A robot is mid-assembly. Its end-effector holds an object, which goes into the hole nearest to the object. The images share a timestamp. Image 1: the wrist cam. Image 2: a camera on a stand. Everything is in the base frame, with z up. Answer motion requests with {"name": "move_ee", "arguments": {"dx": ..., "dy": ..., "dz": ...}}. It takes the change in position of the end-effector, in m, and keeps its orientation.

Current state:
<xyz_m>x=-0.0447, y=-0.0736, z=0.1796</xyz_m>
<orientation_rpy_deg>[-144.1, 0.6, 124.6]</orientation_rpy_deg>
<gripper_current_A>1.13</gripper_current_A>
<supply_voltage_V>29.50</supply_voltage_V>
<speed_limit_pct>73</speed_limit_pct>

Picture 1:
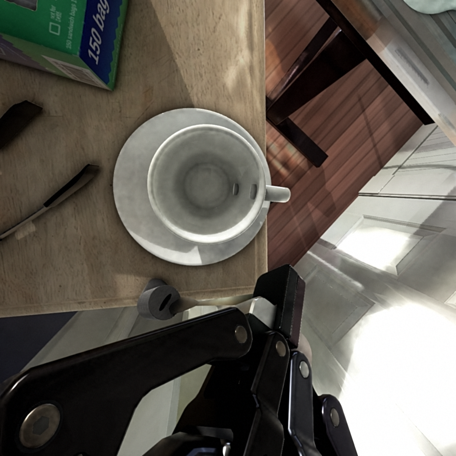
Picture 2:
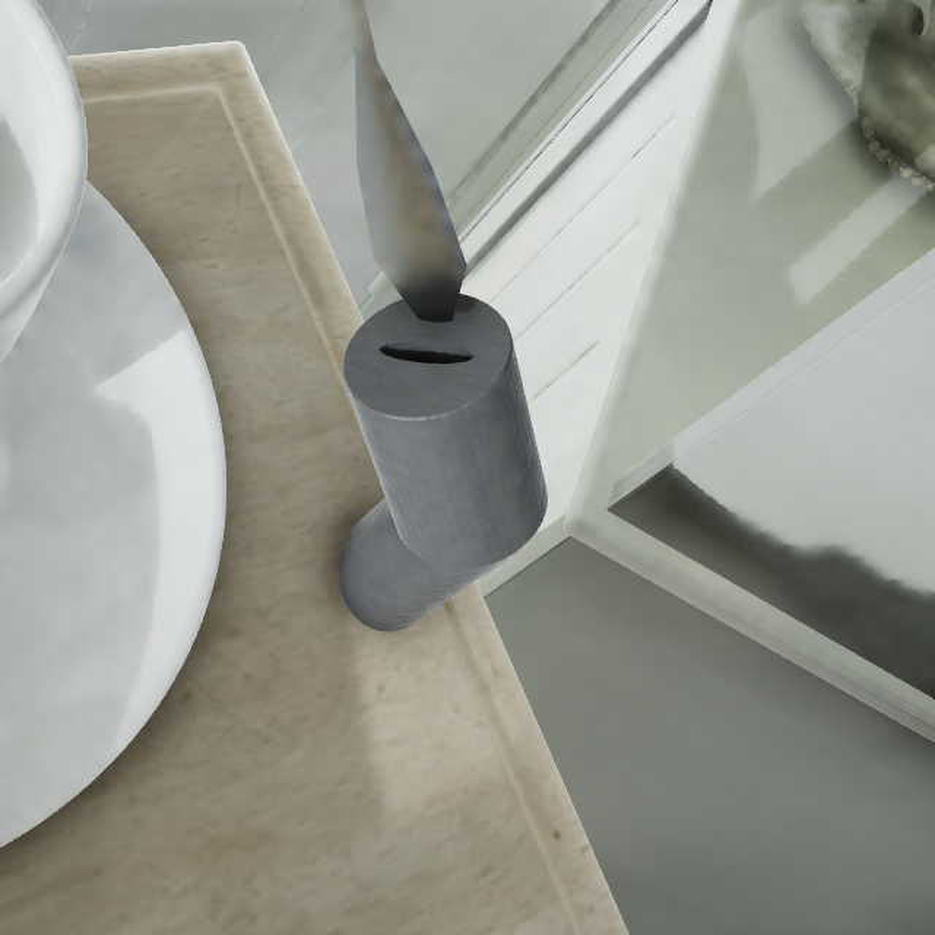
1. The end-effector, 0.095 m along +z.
{"name": "move_ee", "arguments": {"dx": 0.0000, "dy": 0.0000, "dz": 0.0950}}

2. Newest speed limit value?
73%
